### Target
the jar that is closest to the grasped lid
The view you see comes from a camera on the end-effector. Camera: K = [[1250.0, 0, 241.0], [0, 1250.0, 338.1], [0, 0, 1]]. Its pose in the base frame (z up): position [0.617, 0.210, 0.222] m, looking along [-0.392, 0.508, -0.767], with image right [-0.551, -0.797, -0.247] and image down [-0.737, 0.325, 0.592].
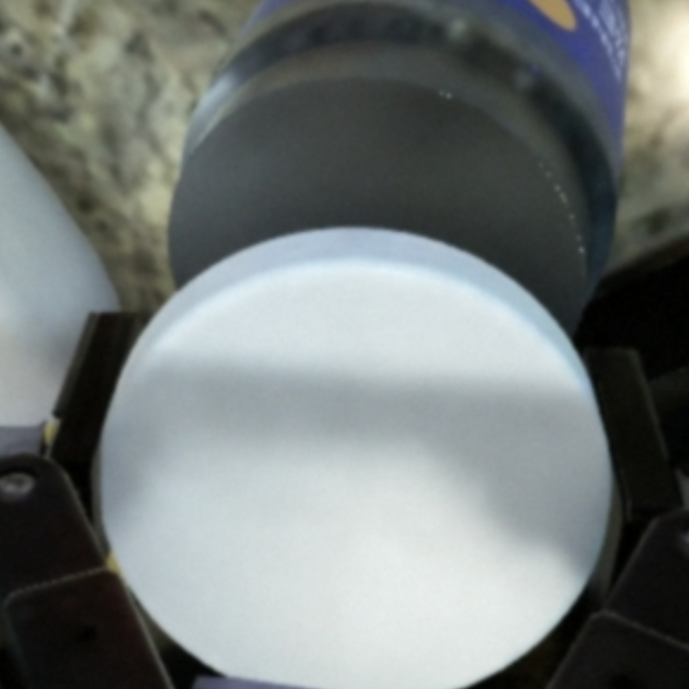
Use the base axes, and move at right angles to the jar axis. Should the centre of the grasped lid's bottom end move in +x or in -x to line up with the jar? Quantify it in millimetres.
+x, 15.5 mm
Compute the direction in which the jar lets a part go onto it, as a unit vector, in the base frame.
[0.00, 0.00, -1.00]
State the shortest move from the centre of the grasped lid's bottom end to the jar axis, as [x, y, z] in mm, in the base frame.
[15.5, -8.5, 0.0]
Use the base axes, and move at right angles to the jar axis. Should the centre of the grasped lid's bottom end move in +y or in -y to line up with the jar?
-y
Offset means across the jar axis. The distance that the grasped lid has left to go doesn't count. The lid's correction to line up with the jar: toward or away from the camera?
Toward
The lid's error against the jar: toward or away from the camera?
Away
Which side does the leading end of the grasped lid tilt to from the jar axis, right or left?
Left
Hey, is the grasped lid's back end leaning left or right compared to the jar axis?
Right
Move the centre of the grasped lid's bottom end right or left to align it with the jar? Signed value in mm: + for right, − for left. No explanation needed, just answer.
-4.5
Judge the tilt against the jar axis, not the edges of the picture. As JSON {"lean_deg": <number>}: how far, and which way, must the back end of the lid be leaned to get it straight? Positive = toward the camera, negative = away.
{"lean_deg": -15}
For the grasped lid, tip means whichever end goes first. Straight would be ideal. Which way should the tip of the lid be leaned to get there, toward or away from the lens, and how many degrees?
Toward the lens, 15°
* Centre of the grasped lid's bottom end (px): (351, 460)
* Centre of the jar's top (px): (369, 275)
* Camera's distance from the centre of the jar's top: 17.2 cm
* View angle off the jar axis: 35 degrees
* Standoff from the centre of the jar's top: 18.1 mm
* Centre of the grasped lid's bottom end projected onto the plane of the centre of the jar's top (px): (373, 376)
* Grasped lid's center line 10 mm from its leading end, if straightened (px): (337, 512)
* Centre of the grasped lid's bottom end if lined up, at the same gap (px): (344, 355)
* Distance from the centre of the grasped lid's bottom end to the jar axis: 17.7 mm
